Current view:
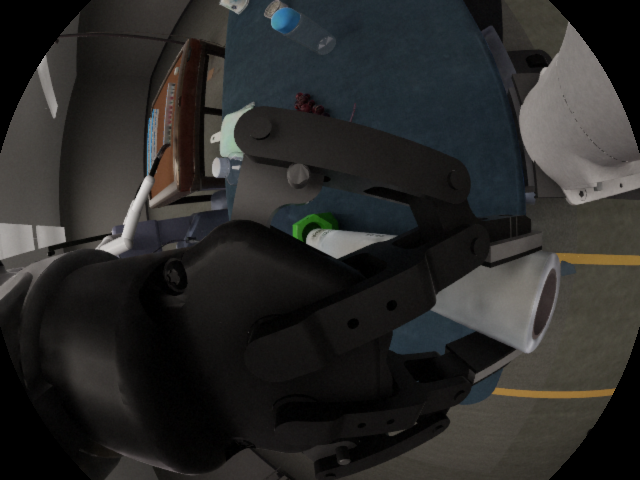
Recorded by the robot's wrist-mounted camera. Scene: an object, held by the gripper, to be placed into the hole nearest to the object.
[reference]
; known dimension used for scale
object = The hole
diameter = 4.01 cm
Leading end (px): x=318, y=241
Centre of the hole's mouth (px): x=315, y=235
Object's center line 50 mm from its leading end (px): x=329, y=244
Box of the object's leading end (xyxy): [305, 228, 330, 254]
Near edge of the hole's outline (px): x=302, y=232
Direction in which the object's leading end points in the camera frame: [-0.28, -0.07, 0.96]
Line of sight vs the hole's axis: 16°

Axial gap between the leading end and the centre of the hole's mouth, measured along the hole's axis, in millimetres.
Can't tell exactly from this far: probably 0 to 6 mm. A closer look would help.
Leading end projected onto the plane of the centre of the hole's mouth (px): x=318, y=241
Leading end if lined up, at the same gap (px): x=315, y=235
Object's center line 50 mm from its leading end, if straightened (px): x=329, y=244

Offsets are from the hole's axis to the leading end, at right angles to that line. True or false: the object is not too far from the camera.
False

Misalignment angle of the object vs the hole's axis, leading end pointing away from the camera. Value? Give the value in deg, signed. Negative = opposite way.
1

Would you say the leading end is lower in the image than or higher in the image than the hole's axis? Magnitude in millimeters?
Lower, 8.4 mm

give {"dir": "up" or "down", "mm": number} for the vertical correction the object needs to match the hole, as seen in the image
{"dir": "up", "mm": 8.4}

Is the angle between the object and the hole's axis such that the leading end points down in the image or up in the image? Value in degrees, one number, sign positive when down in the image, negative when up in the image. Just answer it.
-1
